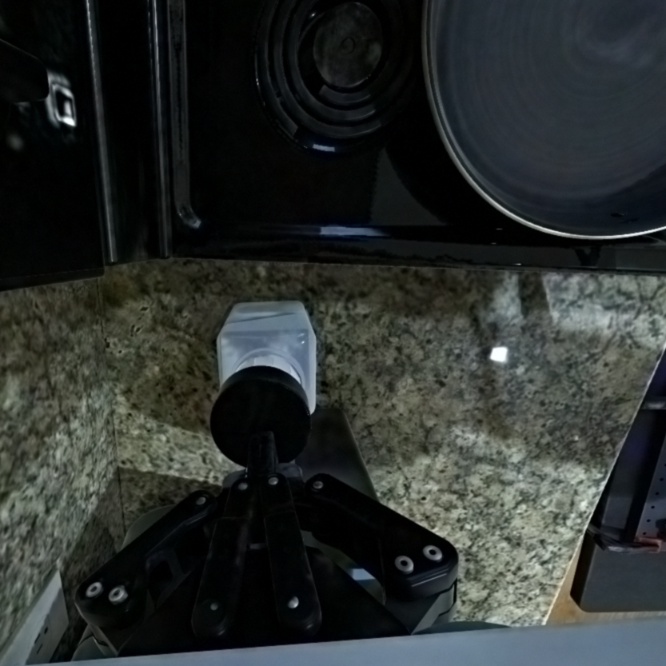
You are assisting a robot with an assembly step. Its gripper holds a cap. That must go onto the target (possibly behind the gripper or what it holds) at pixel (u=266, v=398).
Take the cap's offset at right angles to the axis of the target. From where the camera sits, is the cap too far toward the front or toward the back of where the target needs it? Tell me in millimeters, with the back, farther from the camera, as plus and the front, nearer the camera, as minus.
-7.2 mm

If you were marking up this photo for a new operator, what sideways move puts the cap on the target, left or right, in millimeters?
Right, 2.1 mm

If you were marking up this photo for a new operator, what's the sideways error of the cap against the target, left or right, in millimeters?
Left, 2.1 mm
